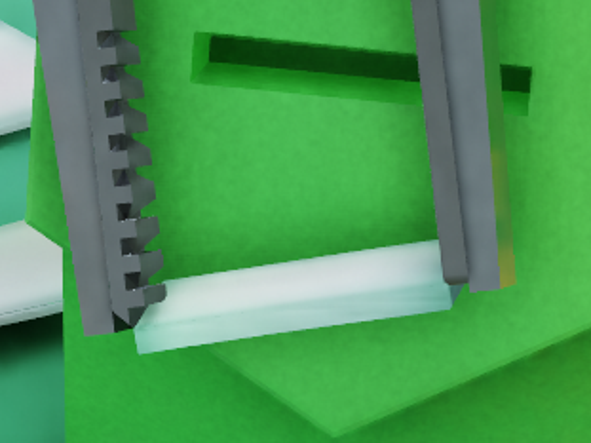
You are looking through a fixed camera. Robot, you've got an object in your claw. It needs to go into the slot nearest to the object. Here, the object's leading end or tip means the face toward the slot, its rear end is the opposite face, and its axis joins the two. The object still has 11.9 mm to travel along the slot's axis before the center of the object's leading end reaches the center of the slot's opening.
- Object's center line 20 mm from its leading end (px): [297, 316]
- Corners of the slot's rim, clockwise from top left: [193, 30], [532, 65], [527, 118], [190, 83]
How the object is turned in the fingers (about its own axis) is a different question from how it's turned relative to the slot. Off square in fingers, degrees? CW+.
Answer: -2°
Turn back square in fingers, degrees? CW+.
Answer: +2°
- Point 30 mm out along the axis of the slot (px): [322, 130]
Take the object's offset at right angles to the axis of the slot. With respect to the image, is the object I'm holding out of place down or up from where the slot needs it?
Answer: down
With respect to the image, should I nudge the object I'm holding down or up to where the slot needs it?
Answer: up
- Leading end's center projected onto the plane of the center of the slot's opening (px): [336, 242]
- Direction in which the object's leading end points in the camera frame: [0.08, -0.22, 0.97]
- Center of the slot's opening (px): [360, 73]
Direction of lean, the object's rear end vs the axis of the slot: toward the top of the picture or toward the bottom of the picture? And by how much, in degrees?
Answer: Down, 1°
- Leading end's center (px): [321, 268]
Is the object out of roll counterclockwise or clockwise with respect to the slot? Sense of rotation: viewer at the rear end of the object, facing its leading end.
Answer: Counterclockwise
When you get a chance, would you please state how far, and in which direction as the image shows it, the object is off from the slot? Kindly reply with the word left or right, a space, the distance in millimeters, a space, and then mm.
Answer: left 3.1 mm
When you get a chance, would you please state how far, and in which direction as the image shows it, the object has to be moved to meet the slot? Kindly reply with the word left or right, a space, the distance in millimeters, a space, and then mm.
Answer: right 3.1 mm
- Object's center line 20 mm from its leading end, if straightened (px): [294, 312]
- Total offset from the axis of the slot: 21.3 mm
